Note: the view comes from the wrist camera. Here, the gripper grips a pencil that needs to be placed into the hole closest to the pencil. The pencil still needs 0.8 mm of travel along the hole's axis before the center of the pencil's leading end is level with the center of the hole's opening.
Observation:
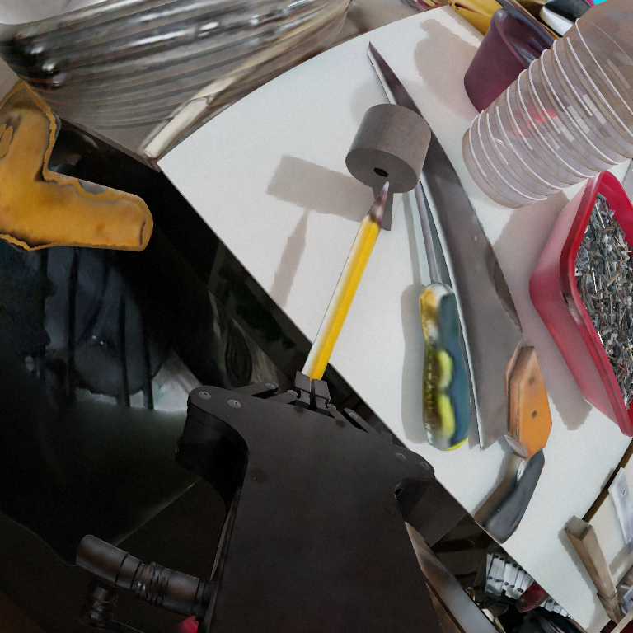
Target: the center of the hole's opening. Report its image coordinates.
[381, 172]

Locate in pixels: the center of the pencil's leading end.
[387, 182]

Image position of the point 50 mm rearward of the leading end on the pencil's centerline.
[354, 267]

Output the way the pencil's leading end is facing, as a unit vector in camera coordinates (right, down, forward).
[0.37, -0.93, -0.03]

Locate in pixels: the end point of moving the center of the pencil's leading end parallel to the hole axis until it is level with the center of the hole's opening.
[388, 180]

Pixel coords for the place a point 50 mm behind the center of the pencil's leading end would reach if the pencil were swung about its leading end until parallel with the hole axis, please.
[358, 266]

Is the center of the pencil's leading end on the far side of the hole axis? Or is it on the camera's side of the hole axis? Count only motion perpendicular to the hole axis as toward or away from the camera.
far side

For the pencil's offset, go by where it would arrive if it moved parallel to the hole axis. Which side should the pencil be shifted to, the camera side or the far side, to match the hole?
The camera side, 5.6 mm.

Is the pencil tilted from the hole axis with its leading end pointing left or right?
right

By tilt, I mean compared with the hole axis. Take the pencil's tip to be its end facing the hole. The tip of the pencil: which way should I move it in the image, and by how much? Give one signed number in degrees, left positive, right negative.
2°

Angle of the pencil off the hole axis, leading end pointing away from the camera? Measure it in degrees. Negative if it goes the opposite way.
-6

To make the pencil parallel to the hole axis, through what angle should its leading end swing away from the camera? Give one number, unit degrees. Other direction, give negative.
+6

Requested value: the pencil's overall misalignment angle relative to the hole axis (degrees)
7°
